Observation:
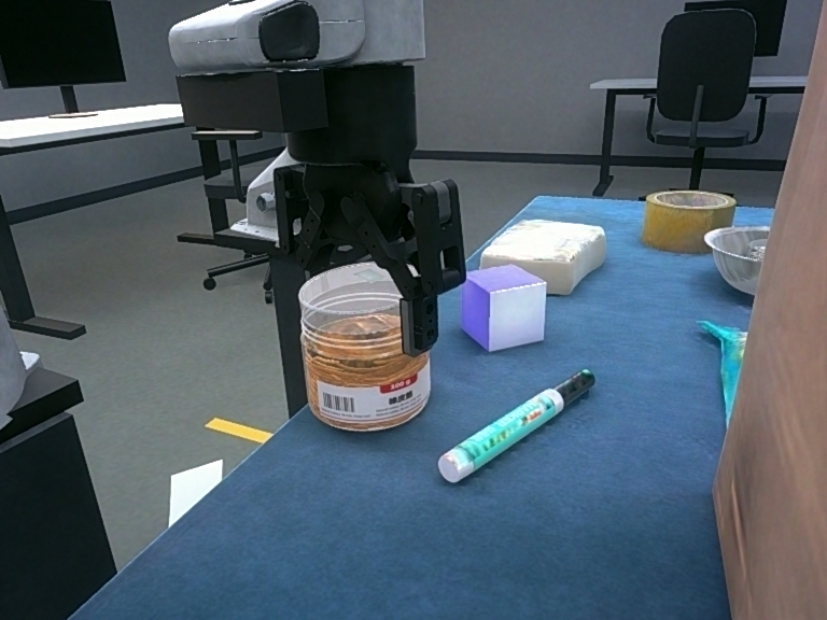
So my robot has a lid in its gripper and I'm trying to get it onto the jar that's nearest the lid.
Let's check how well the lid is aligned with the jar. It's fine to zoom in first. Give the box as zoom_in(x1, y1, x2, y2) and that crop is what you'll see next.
zoom_in(240, 170, 460, 390)
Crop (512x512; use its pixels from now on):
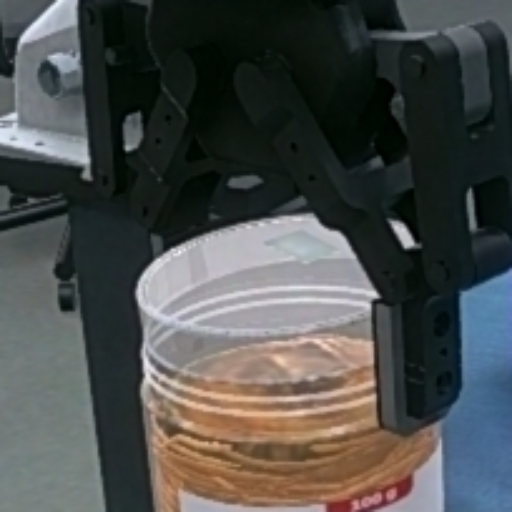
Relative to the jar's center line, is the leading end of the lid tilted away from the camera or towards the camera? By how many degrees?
2° away
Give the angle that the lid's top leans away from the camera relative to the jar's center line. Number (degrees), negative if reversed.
-2
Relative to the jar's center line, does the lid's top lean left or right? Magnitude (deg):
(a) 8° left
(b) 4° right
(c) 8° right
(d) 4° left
d
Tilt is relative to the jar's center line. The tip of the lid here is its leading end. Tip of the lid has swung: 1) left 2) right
2
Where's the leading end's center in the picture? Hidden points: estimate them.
(295, 316)
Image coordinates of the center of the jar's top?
(288, 336)
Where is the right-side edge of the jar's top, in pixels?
(434, 326)
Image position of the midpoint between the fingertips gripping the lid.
(302, 395)
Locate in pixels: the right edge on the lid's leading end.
(444, 297)
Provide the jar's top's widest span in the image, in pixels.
293
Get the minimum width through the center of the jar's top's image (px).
112
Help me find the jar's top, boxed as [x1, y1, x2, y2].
[140, 284, 433, 398]
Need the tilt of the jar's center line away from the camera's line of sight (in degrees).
67
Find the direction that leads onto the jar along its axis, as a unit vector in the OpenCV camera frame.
[0.03, 0.92, 0.38]
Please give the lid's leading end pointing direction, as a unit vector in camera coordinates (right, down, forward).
[0.09, 0.90, 0.42]
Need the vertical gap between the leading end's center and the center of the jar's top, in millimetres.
5
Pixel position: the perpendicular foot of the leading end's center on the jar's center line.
(287, 320)
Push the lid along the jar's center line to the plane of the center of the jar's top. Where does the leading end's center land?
(296, 332)
